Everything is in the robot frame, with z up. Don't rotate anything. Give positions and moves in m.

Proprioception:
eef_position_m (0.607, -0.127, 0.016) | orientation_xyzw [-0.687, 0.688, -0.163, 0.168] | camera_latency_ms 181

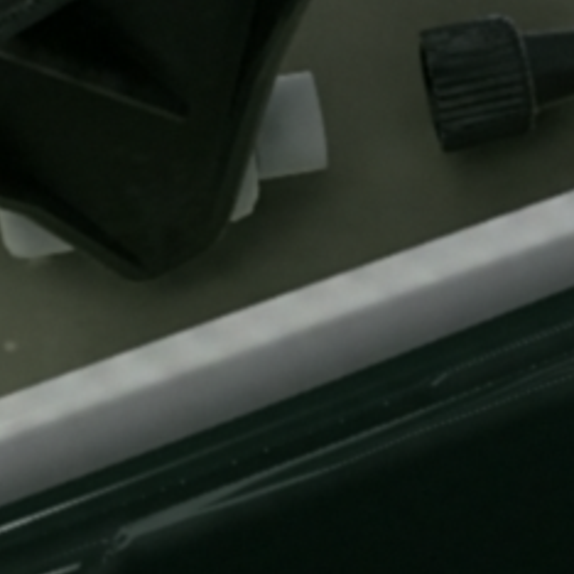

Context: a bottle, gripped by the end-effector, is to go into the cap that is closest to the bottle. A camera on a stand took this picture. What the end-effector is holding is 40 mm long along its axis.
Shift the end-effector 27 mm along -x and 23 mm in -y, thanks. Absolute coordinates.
(0.580, -0.150, 0.016)
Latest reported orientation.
[-0.687, 0.688, -0.163, 0.168]
